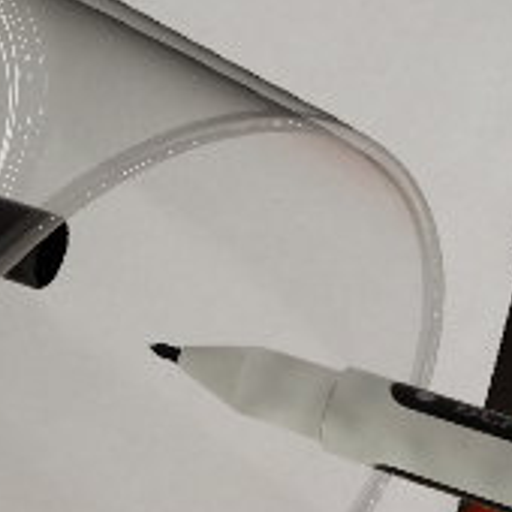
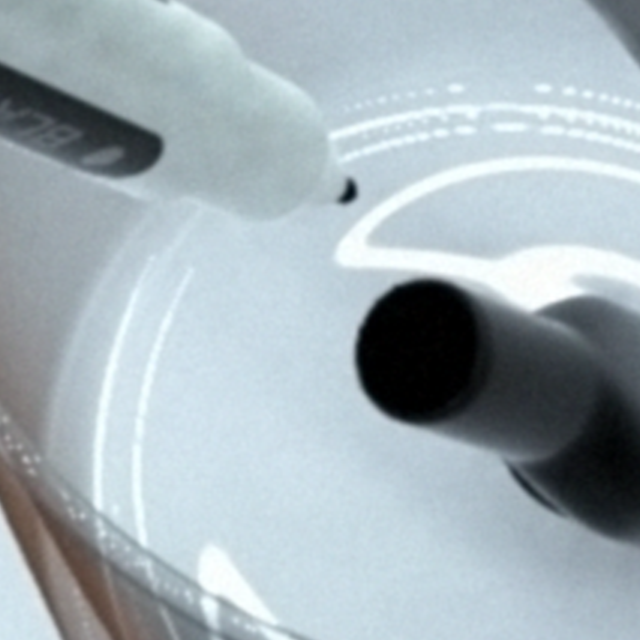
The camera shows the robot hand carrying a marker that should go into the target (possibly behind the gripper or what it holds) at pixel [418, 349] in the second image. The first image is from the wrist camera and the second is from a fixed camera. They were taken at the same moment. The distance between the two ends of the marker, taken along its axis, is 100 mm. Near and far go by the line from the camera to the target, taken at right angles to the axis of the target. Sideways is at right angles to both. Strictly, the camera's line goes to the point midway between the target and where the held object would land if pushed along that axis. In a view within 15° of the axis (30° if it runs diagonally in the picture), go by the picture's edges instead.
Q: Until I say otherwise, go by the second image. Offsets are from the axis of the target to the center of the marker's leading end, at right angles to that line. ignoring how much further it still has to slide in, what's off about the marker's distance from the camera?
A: it's too close
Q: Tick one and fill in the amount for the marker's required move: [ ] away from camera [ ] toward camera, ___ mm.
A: Away from camera, 1.5 mm
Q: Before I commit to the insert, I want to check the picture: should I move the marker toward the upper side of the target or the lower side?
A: Move it toward the lower side in the picture.
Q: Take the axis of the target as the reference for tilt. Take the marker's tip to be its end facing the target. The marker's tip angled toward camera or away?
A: away
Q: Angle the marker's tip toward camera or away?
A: toward
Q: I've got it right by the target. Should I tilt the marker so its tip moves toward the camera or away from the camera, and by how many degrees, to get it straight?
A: Tip toward the camera, 4°
